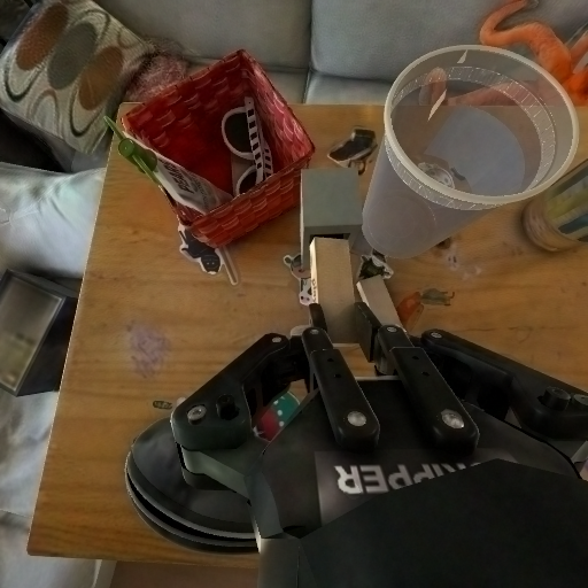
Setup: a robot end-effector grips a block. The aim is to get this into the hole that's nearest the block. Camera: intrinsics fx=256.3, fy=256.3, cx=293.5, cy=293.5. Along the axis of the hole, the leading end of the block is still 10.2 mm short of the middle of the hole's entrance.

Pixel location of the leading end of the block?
(328, 242)
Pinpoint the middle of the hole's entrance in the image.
(329, 238)
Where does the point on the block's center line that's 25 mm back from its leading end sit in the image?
(330, 274)
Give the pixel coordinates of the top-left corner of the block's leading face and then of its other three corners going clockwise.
(314, 236), (348, 239), (341, 249), (309, 246)
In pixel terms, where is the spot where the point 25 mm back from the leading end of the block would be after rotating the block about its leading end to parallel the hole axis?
(330, 275)
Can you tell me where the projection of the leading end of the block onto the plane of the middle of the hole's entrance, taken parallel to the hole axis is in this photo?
(327, 230)
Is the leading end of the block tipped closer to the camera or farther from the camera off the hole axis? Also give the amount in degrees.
8° farther
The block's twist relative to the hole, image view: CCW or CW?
CW
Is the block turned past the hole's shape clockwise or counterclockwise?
clockwise
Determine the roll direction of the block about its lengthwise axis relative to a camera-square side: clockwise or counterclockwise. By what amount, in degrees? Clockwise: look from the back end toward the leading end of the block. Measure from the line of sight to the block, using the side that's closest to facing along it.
20° clockwise
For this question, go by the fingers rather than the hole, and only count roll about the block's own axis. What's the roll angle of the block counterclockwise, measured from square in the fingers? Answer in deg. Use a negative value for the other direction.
-10
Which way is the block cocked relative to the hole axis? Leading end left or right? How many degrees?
0°
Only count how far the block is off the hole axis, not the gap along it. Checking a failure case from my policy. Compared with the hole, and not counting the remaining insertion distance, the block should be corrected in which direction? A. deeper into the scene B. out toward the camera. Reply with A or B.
A
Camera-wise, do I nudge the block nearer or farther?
farther
